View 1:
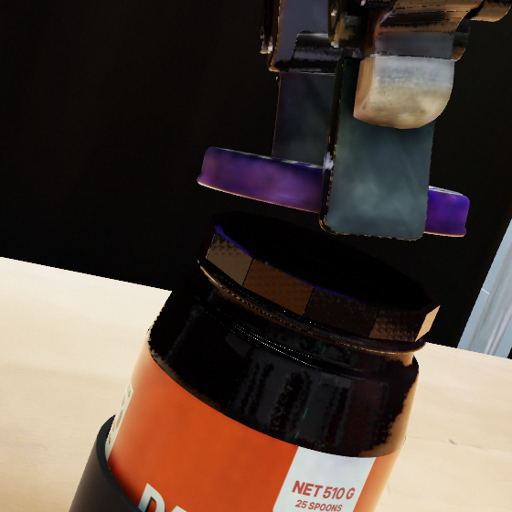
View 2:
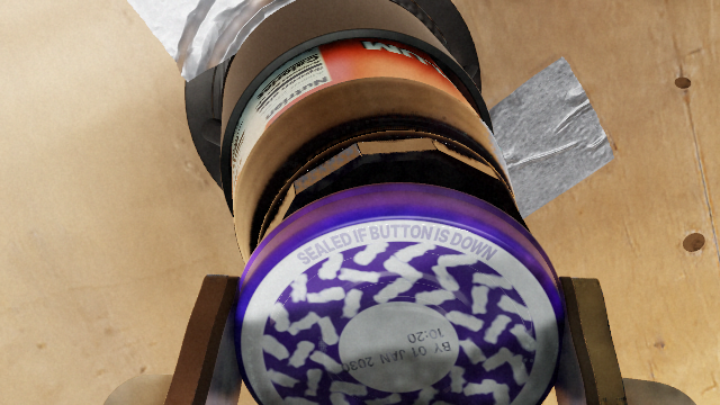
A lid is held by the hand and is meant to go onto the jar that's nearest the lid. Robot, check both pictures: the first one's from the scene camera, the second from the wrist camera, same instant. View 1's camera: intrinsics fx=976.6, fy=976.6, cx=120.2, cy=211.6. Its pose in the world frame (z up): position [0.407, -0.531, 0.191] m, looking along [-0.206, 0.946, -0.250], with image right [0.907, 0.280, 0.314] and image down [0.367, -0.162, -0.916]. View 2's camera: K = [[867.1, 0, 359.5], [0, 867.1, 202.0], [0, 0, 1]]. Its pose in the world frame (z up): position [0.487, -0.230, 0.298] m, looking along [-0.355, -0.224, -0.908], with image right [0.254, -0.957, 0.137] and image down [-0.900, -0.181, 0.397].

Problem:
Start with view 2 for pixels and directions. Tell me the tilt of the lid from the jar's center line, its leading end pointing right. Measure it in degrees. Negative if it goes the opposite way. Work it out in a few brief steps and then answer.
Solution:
Leading end at (398, 322)
10 mm back along its center line: (398, 354)
If it were straight, that would be at (407, 349)
The difference has a component of 9.9 px left
At about 5.1 px/mm, that's 9.9 / 5.1 = 1.9 mm
Its rear end leans asin(1.9 / 10) = 11° that way, so its leading end points right
Final answer: 11
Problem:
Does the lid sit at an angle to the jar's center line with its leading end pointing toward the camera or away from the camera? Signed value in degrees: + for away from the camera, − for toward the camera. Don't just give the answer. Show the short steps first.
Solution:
Leading end at (398, 322)
10 mm back along its center line: (398, 354)
If it were straight, that would be at (407, 349)
The difference has a component of 3.3 px away from the camera
At about 4.25 px/mm, that's 3.3 / 4.25 = 0.8 mm
Its rear end leans asin(0.8 / 10) = 5° that way, so its leading end points toward the camera
Final answer: -5
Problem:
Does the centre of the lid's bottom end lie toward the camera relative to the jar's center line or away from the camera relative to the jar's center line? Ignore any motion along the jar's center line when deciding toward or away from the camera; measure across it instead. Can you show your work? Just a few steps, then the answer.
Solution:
View 2: leading end at (398, 322), jar at (399, 279)
View 1: leading end at (327, 207), jar at (323, 258)
Let g be the gap along the axis, d the offset away from view 2's camera, and s the offset to the right in view 2
s ≈ -3.4 mm
In view 2 it looks 8.2 mm out along the axis: 0.51 g + 0.86 d + 0.02 s = 8.2
In view 1 it looks 12.3 mm out along the axis: 0.97 g - 0.12 d - 0.19 s = 12.3
Solving: g = 12.3 mm, d = 2.3 mm
Final answer: away
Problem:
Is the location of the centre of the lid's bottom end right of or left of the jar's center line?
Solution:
left
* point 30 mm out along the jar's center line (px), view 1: (368, 148)
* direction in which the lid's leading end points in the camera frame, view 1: [-0.19, 0.98, 0.09]
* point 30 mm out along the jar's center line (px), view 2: (428, 355)
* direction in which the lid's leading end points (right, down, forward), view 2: [0.03, -0.52, 0.85]
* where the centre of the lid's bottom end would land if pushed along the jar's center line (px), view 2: (388, 293)
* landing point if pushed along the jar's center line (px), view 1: (309, 251)
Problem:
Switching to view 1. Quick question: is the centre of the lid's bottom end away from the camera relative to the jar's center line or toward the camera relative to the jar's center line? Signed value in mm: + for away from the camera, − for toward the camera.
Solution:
1.6
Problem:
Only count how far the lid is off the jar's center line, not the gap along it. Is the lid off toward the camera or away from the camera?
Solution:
away from the camera
